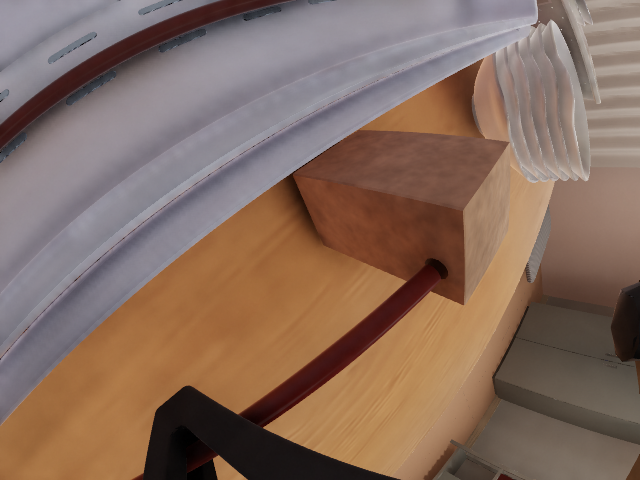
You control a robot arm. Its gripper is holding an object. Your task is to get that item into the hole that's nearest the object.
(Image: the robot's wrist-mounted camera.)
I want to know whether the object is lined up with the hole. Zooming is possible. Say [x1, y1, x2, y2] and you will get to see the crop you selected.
[350, 240, 470, 360]
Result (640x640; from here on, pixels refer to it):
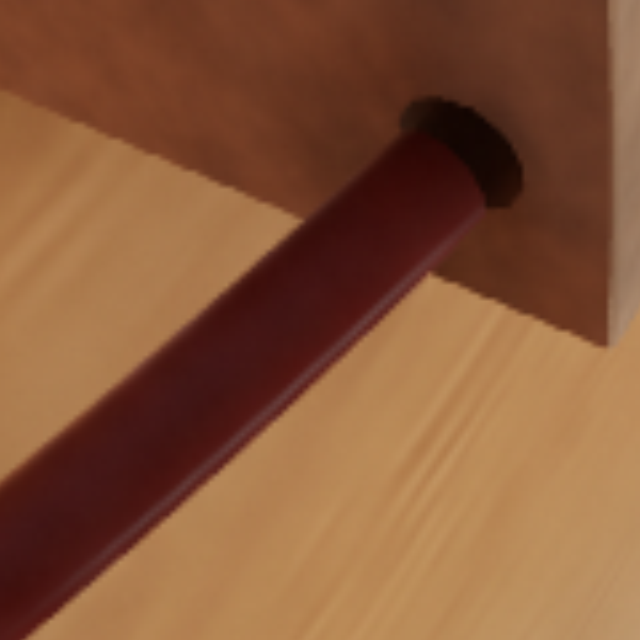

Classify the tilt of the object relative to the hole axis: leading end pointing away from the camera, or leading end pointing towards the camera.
Towards

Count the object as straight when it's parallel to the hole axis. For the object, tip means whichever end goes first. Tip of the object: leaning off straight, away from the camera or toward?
Toward

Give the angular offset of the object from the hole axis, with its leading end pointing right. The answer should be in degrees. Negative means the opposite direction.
8

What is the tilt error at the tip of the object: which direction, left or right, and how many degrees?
Right, 8°

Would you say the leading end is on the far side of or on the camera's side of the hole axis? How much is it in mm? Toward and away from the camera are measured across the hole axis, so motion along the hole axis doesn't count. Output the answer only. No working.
0 mm
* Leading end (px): (438, 179)
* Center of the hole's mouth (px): (460, 154)
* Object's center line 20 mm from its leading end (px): (165, 430)
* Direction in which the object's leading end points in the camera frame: [0.78, -0.56, 0.27]
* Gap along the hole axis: 2 mm
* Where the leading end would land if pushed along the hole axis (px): (461, 149)
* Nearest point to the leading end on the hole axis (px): (437, 184)
